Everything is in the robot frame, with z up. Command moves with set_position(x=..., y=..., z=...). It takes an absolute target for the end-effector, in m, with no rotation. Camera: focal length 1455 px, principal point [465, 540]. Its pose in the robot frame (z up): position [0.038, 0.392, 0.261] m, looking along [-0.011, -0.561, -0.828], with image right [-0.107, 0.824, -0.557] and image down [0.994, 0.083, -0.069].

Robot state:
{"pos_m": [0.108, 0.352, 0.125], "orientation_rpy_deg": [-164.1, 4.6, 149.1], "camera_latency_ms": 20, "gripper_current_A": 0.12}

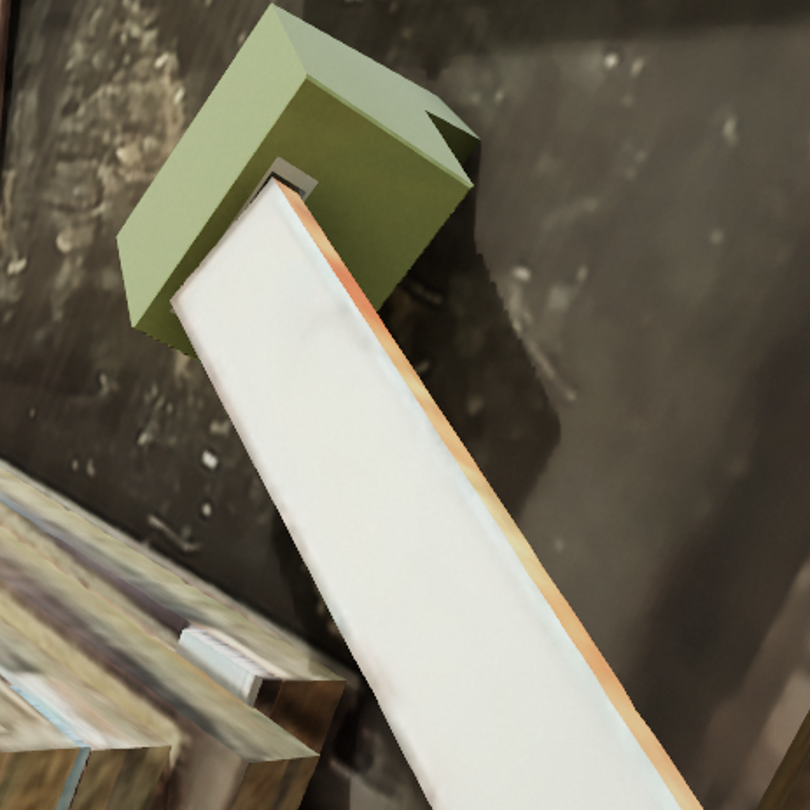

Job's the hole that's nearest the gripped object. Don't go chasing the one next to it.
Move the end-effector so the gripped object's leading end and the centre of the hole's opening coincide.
set_position(x=0.106, y=0.345, z=0.116)
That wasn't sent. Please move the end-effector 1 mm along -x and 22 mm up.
set_position(x=0.107, y=0.352, z=0.147)
